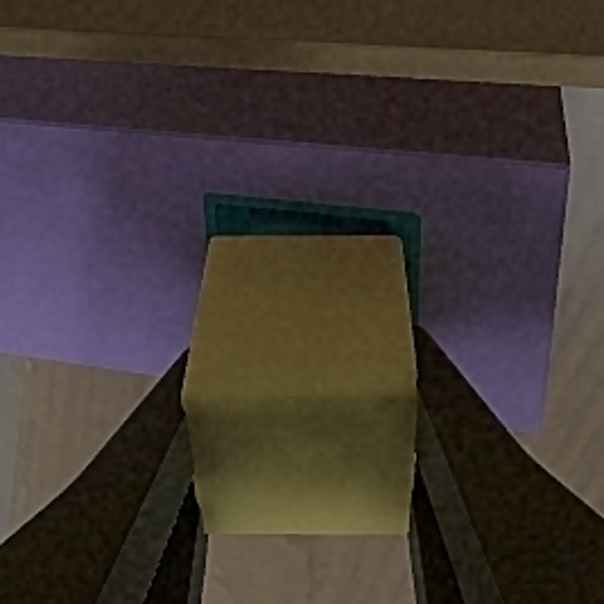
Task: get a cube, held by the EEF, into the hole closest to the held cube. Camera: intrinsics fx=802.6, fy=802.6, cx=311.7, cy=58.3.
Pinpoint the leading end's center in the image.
(307,302)
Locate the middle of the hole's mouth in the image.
(311,292)
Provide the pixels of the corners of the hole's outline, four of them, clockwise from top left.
(214,203), (408,222), (405,379), (228,353)
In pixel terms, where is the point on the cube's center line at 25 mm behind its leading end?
(302,467)
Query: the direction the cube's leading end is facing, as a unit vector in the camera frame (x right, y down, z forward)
[0.02, -0.49, 0.87]
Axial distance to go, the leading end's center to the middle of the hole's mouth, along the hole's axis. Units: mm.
5 mm
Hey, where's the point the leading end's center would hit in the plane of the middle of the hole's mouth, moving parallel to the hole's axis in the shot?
(314,281)
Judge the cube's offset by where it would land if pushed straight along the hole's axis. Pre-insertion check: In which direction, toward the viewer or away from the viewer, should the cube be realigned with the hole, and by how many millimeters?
Away from the viewer, 2 mm
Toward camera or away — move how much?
2 mm away from the camera.
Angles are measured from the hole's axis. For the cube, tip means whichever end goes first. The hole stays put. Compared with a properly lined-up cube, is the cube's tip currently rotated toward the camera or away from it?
The tip is rotated 3° toward the camera.
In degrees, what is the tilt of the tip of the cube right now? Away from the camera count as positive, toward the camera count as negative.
-3°
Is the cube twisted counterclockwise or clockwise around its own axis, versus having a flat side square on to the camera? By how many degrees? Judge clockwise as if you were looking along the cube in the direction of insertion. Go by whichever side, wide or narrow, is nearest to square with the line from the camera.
counterclockwise, 2 degrees
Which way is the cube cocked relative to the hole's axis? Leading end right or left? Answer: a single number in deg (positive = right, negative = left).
-13
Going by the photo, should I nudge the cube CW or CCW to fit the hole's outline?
Nudge it 2° CCW.
